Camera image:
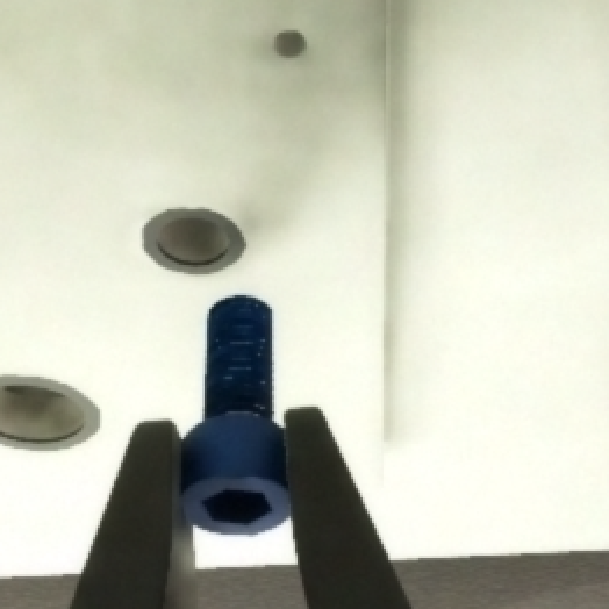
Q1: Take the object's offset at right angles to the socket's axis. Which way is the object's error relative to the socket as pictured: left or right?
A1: Right

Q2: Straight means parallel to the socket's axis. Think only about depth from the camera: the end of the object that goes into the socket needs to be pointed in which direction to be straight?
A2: Toward the camera

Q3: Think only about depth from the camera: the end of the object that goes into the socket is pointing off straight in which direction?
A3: Away from the camera

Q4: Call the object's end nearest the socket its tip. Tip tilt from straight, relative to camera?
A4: 5° away from the camera.

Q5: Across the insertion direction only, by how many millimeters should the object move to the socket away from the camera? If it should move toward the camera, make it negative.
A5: -3 mm

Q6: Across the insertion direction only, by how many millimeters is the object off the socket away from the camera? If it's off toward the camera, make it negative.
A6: +3 mm
